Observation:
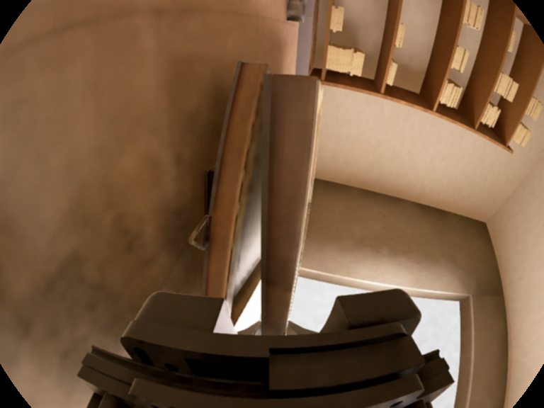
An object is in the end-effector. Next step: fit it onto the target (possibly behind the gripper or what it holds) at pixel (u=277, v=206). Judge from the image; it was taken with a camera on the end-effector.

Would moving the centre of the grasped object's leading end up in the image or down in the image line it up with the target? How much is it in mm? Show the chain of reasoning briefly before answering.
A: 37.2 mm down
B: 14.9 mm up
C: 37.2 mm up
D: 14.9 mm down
Leading end at [295, 192], target at [277, 206]
Gap along the axis ≈ 14.2 mm
Pushed straight on, it lands at [279, 189]
Its miss has a component of 16.8 px up in the image
Scale that way ≈ 1.13 px/mm
Offset = 16.8 / 1.13 = 14.9 mm
So: D
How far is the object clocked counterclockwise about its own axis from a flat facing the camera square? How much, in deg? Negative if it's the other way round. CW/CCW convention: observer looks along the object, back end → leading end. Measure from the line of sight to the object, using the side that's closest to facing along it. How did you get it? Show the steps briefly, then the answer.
Across its leading end, its midline runs from [287, 264] to [304, 86]
Square to the camera, that would run from [281, 287] to [307, 97]
So it's rolled about 27° counterclockwise
So: 27
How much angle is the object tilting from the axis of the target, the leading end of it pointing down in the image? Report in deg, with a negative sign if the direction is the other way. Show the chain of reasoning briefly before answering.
Leading end at [295, 192]
10 mm back along its center line: [307, 194]
If it were straight, that would be at [307, 195]
The difference has a component of 0.8 px up in the image
At about 1.18 px/mm, that's 0.8 / 1.18 = 0.7 mm
Its back end leans asin(0.7 / 10) = 4° that way, so its leading end points down in the image
So: 4
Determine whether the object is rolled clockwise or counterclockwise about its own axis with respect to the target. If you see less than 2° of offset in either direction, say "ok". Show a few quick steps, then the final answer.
Across its leading end, its midline runs from [287, 264] to [304, 86]
Matched to the target, that would run from [282, 283] to [306, 93]
So it's rolled about 21° counterclockwise
So: Counterclockwise
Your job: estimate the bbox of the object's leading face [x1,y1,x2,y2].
[261, 73, 312, 360]
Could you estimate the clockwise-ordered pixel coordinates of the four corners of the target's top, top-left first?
[266, 59], [302, 138], [280, 247], [219, 360]
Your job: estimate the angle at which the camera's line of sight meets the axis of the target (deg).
82°
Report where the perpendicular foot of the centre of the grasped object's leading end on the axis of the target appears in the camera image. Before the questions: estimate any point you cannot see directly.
[293, 209]
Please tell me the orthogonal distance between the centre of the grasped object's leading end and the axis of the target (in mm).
19.6 mm
